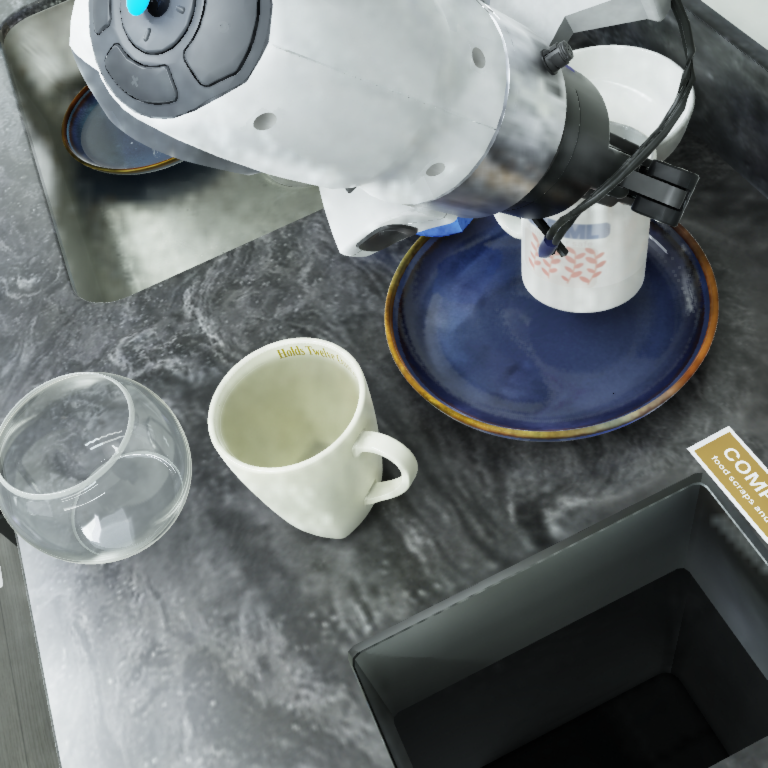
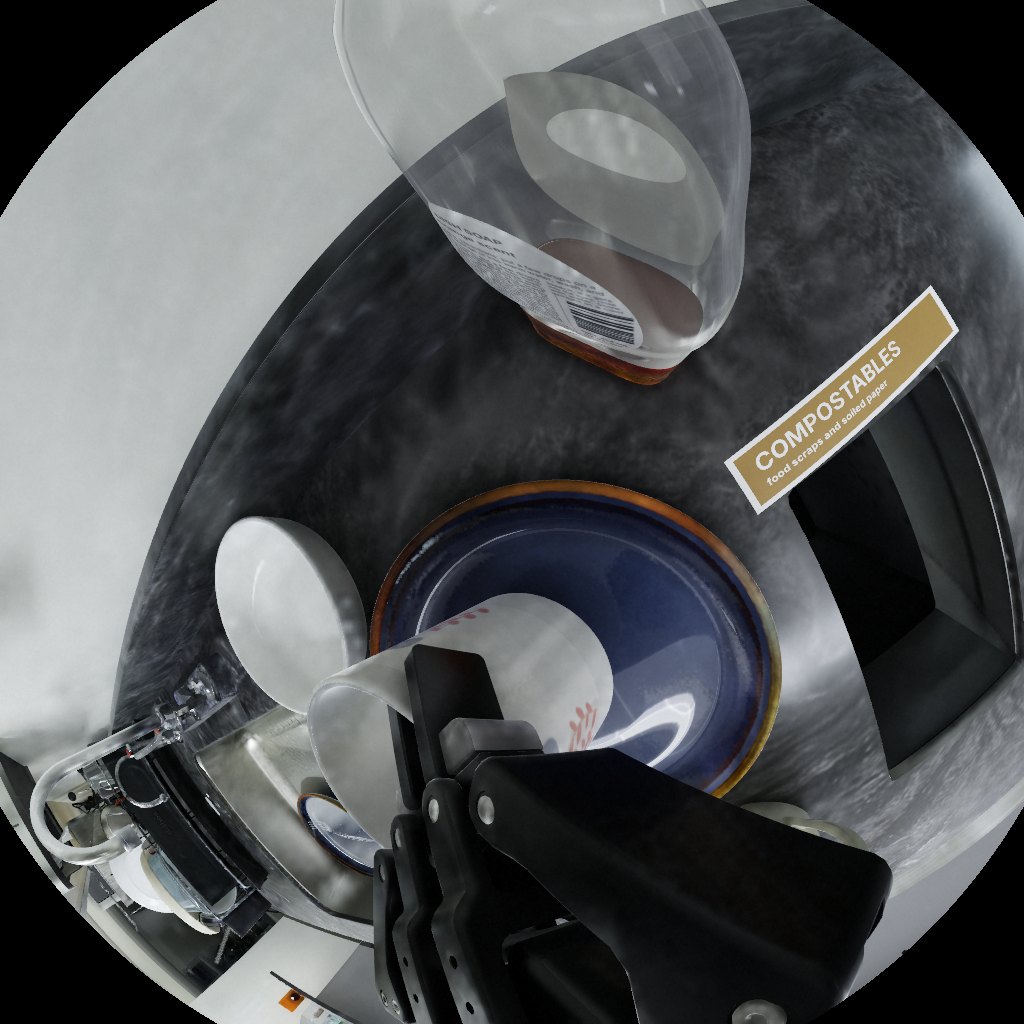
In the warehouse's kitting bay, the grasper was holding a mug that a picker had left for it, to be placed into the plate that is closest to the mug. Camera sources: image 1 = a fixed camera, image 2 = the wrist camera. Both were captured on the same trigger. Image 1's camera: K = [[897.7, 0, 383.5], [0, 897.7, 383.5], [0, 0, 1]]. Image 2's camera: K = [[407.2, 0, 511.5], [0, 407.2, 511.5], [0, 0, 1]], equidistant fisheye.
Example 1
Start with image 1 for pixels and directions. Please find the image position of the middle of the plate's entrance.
(545, 298)
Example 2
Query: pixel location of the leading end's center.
(582, 275)
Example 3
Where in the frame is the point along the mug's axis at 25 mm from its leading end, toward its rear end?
(583, 245)
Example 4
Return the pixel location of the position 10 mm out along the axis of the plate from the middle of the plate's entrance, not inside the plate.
(545, 289)
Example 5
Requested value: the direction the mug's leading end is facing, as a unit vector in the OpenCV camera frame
[0.12, 0.70, 0.70]
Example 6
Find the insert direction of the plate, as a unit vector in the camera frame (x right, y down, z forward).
[0.19, 0.56, 0.80]
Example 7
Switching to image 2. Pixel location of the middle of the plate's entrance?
(558, 704)
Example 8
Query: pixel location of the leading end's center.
(530, 673)
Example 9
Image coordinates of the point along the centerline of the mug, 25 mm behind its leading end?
(503, 698)
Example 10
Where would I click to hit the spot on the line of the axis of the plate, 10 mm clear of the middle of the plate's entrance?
(553, 715)
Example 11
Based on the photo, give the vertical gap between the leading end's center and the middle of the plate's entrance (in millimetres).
12.2
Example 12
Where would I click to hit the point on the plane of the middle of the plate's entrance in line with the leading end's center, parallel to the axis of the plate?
(536, 662)
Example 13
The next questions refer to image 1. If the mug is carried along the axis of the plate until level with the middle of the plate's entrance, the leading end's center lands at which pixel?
(582, 286)
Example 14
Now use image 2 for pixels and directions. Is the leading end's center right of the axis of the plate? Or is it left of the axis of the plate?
Left
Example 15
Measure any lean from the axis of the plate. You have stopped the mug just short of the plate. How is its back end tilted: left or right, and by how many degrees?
Left, 10°
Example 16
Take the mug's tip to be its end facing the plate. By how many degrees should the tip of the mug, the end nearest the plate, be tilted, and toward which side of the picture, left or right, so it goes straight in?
10° to the left
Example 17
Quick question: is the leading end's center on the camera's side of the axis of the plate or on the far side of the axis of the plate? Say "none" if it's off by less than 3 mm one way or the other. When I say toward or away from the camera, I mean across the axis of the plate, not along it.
Camera's side
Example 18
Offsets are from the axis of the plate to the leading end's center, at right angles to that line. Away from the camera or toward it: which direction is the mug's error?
Toward the camera.
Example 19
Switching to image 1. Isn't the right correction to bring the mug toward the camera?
Yes
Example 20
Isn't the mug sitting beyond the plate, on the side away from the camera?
Yes
